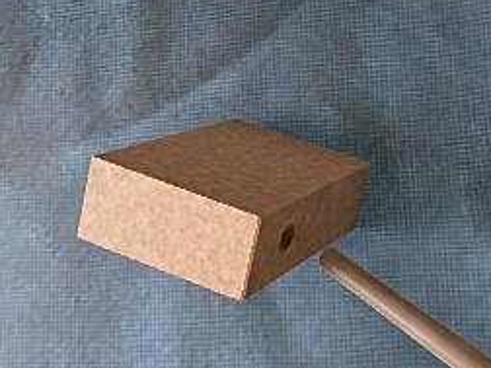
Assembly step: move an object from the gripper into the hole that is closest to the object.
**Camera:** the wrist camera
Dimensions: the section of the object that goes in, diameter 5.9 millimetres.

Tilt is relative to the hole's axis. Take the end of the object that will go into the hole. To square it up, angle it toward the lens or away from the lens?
Toward the lens
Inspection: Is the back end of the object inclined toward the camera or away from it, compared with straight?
The back end is inclined 11° toward the camera.
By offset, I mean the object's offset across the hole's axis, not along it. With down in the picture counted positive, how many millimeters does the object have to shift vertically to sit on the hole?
-1 mm
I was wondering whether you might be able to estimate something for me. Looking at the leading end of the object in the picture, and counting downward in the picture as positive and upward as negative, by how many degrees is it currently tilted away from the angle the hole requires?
-14°
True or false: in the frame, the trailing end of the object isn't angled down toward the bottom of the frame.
False
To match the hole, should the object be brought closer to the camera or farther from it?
Closer
